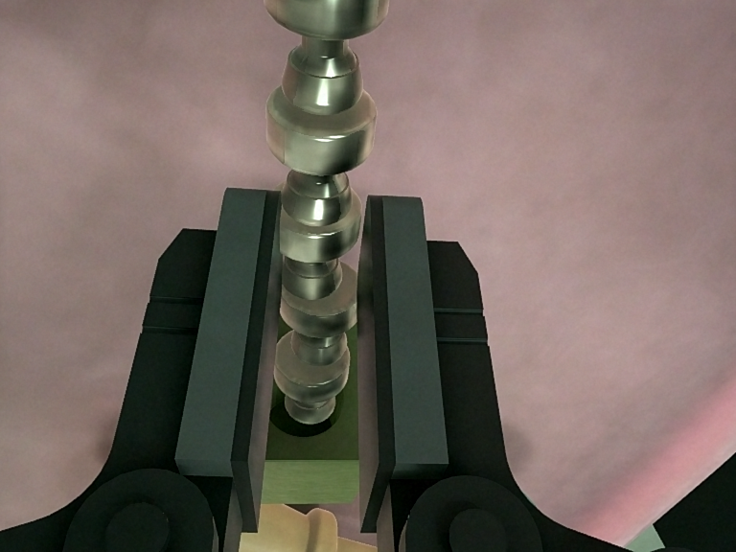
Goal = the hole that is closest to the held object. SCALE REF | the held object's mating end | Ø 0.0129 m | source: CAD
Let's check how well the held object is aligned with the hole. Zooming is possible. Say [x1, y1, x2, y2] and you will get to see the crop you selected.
[150, 182, 520, 552]
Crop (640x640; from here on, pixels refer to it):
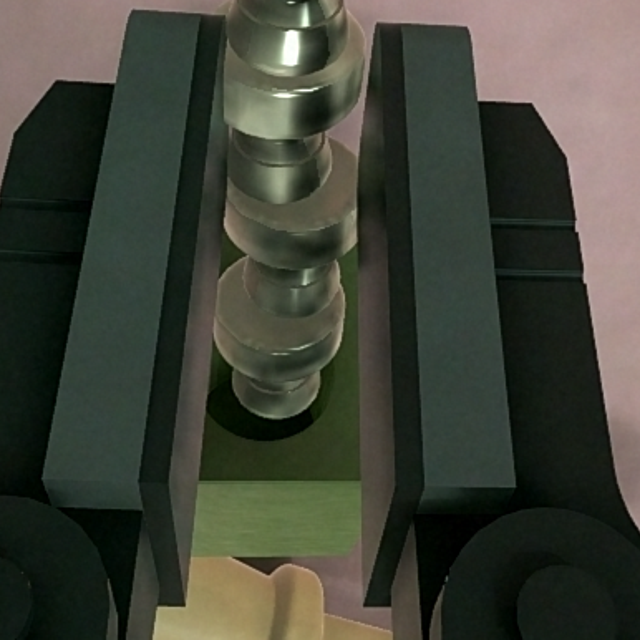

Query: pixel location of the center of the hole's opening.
(265, 372)

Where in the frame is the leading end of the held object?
(276, 387)

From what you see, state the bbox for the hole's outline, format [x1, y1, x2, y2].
[194, 307, 335, 441]

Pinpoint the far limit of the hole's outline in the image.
(279, 308)

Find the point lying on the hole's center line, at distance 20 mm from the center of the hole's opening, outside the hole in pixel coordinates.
(278, 303)

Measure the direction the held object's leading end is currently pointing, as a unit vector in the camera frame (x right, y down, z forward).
[-0.09, 0.68, 0.73]

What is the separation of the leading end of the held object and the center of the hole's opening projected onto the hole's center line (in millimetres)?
5.2 mm

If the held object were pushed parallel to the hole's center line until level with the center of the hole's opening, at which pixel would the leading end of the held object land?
(272, 403)

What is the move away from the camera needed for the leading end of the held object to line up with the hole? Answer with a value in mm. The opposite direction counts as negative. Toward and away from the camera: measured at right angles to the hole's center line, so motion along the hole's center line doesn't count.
3.3

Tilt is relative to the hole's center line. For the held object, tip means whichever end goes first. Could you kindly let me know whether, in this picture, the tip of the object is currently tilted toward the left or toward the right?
The tip is tilted toward the right.

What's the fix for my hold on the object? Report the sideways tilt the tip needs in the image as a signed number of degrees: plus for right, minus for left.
-5°

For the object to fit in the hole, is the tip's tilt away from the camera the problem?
No

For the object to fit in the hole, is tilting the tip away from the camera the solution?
Yes
